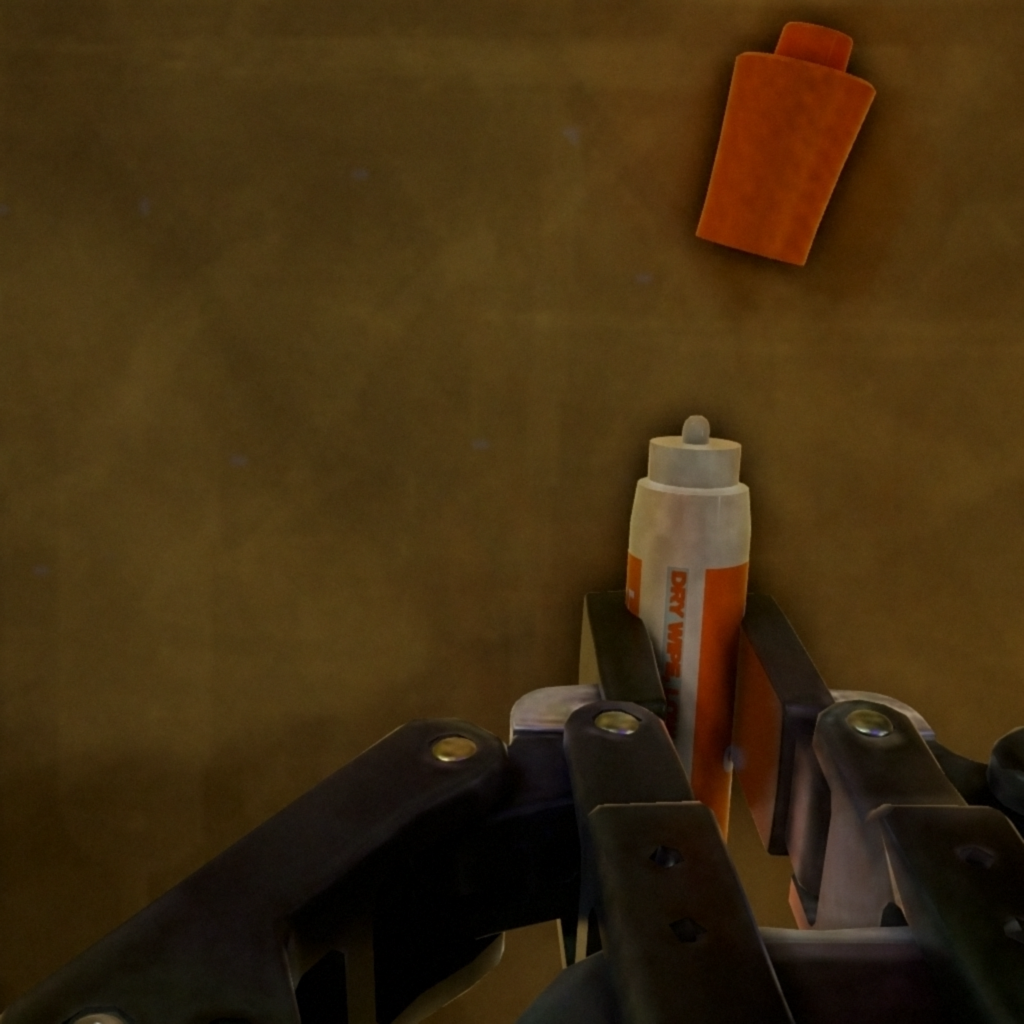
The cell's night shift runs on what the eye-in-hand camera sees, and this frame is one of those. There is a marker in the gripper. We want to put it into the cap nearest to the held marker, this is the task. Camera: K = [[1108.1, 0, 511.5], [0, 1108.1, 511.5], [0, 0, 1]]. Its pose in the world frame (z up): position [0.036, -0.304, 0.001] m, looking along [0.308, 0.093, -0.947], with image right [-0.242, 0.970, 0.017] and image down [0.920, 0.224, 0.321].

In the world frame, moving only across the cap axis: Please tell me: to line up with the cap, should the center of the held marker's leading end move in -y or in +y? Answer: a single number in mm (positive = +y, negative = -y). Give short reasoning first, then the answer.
Move right ≈ -0.1 mm, along [0.01, 0.97, 0.24]
Move away from the camera ≈ 5.6 mm, along [0.00, 0.24, -0.97]
y: -0.1 × 0.97 + 5.6 × 0.24 = 1.2 mm
Answer: 1.2
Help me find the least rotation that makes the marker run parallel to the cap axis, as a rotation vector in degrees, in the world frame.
[0, 6, -13]
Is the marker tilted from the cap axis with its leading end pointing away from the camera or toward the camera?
Away
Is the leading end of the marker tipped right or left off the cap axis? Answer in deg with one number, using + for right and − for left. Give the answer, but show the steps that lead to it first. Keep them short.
Leading end at (697, 415)
30 mm back along its center line: (683, 619)
If it were straight, that would be at (636, 606)
The difference has a component of 49.1 px right
At about 6.88 px/mm, that's 49.1 / 6.88 = 7.1 mm
Its back end leans asin(7.1 / 30) = 14° that way, so its leading end points left
Answer: -14
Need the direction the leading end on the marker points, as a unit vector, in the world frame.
[-0.97, -0.21, -0.11]
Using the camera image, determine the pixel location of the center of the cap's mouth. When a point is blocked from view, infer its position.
(749, 250)
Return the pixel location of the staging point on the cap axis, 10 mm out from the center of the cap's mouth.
(727, 320)
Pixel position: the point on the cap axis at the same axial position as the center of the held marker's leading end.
(698, 408)
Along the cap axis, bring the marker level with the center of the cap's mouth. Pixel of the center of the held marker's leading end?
(749, 251)
